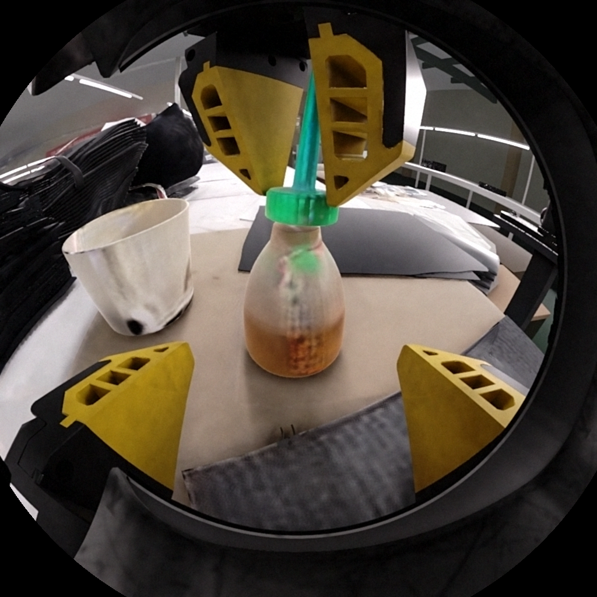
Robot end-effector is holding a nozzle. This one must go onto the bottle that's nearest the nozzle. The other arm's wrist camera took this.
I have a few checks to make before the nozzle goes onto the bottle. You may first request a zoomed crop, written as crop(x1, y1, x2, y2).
crop(100, 50, 440, 390)
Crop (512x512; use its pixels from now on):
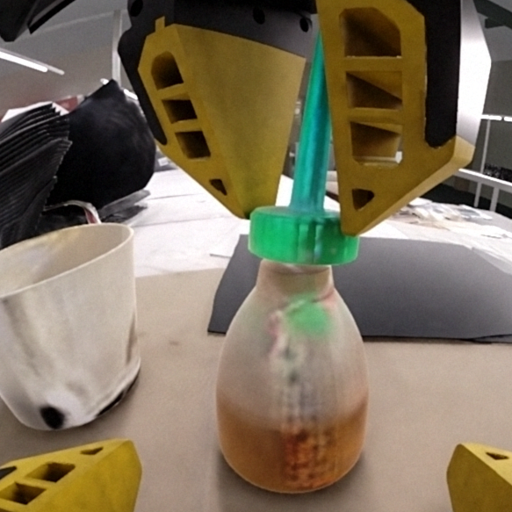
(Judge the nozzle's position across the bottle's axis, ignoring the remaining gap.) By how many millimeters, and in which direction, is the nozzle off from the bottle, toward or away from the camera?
14.7 mm toward the camera
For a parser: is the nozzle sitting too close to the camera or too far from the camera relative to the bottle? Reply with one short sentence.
It is too close to the camera.
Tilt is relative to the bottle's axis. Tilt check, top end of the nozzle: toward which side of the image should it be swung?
Left
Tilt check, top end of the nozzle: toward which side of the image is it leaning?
Right
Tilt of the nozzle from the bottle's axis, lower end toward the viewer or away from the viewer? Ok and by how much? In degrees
5° toward
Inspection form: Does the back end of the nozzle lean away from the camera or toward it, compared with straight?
The back end leans 5° away from the camera.
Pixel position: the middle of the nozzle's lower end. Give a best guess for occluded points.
[302, 252]
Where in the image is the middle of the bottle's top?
[295, 262]
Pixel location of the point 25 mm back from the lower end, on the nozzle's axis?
[309, 168]
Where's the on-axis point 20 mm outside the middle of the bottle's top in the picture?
[297, 205]
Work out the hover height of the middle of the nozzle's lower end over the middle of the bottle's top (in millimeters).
8.6
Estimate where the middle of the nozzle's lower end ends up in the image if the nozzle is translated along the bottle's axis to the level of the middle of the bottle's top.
[301, 278]
